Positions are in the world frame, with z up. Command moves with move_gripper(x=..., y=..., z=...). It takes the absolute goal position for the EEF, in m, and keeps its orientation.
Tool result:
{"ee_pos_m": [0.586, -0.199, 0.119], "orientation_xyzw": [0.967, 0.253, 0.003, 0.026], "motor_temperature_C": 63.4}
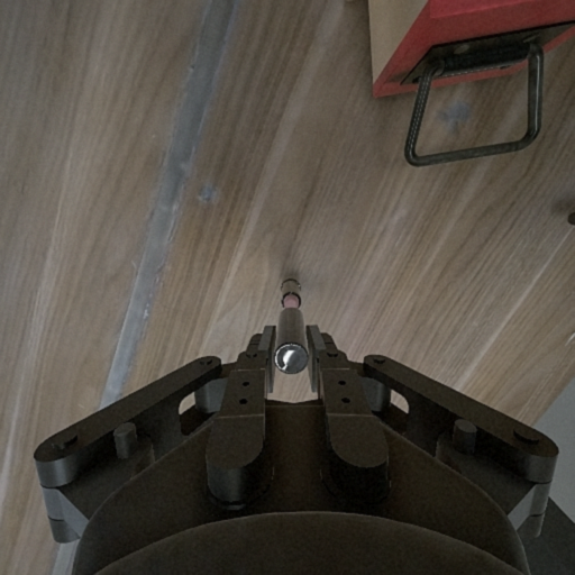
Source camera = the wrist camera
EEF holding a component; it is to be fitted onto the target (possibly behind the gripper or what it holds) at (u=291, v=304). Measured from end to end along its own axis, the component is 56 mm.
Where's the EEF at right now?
[0.586, -0.199, 0.119]
